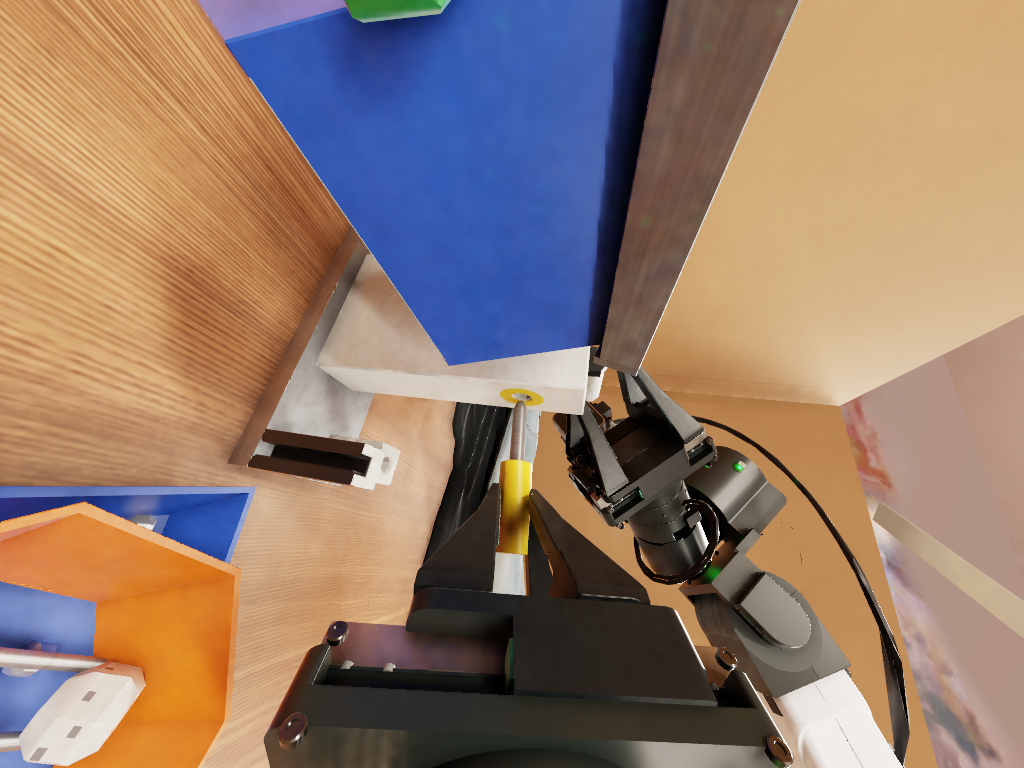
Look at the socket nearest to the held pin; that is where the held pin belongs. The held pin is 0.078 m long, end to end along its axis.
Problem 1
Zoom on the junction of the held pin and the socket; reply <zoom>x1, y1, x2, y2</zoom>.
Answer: <zoom>470, 380, 570, 480</zoom>
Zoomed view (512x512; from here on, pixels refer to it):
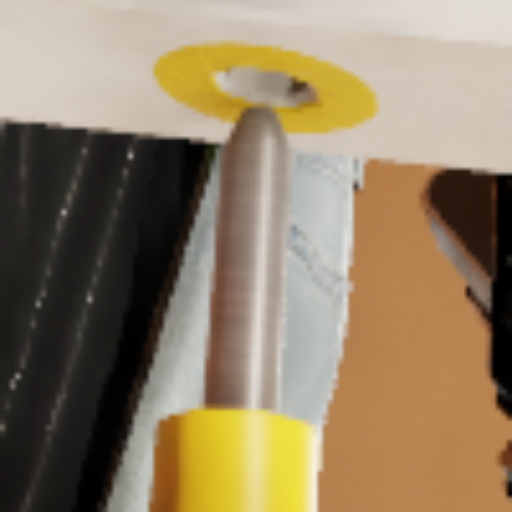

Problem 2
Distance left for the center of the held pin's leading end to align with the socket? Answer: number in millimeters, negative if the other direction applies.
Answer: -0.2

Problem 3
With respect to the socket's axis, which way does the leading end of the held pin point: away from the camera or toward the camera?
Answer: Away

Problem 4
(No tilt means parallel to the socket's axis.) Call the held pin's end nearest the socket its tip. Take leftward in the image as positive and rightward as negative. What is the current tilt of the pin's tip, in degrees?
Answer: 5.1°

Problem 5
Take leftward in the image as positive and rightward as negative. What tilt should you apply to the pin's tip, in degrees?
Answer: -5.1°

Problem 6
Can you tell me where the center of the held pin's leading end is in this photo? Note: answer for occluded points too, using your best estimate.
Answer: [259, 112]

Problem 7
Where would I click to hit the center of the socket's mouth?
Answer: [264, 89]

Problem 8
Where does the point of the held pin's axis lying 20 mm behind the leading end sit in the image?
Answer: [248, 279]

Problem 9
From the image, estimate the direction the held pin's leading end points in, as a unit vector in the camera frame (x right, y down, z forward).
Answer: [0.07, -0.87, 0.48]

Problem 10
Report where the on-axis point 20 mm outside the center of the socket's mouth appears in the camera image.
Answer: [236, 258]

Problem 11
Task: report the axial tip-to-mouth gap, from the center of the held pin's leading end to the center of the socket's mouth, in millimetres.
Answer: 2.9

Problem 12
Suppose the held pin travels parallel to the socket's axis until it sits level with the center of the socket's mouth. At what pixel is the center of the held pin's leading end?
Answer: [263, 89]

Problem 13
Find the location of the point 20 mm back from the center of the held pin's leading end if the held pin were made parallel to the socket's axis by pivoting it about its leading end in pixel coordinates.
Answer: [231, 283]

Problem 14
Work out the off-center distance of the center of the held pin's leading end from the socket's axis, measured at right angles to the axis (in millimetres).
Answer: 0.2
